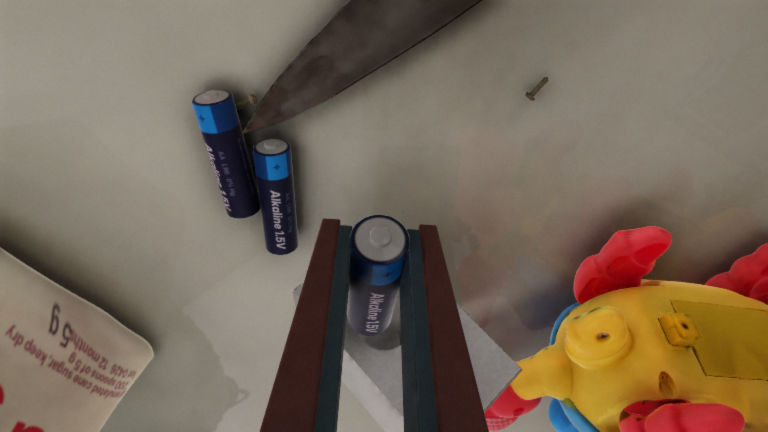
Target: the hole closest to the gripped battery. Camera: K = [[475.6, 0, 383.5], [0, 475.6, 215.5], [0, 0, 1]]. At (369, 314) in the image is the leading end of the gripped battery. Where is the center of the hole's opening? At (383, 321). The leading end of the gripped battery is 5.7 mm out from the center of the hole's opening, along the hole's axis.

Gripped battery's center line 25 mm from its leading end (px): (374, 281)
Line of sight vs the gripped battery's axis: 21 degrees
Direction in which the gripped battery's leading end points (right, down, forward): [-0.08, 0.54, 0.84]
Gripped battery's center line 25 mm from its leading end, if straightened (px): (375, 288)
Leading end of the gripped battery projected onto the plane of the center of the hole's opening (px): (368, 319)
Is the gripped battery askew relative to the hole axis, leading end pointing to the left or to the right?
Right
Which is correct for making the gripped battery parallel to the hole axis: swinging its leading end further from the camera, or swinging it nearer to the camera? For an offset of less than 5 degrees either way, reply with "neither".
neither
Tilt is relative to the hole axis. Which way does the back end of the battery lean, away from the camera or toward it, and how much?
Away from the camera, 4 degrees.
